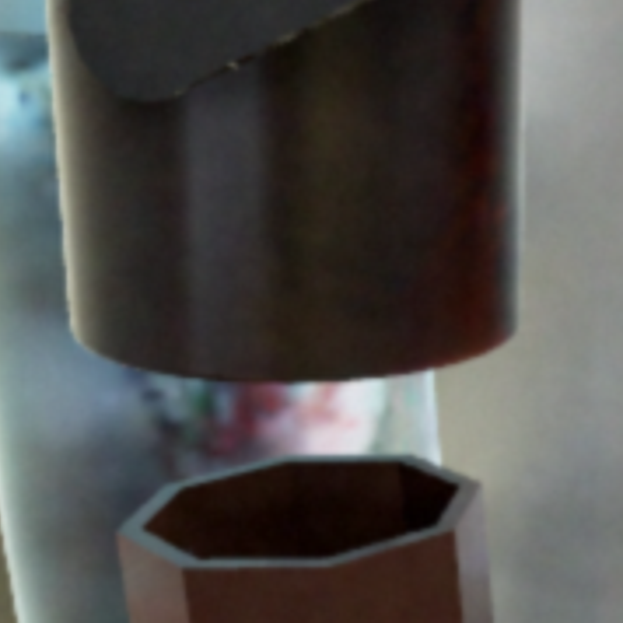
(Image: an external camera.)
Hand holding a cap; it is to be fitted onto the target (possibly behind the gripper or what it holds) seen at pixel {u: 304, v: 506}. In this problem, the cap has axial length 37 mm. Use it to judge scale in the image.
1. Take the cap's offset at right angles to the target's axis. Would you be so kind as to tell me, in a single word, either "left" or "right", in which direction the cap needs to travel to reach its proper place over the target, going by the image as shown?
left
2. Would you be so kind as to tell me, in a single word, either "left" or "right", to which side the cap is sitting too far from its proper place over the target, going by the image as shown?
right
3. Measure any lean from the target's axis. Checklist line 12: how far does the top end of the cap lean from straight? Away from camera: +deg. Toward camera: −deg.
-2°
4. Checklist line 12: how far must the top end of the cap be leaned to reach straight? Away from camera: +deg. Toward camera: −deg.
2°
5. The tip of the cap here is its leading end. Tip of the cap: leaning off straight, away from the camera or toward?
Away
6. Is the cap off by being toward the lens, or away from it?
Away from the lens, 2.1 mm.
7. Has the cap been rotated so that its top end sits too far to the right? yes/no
yes
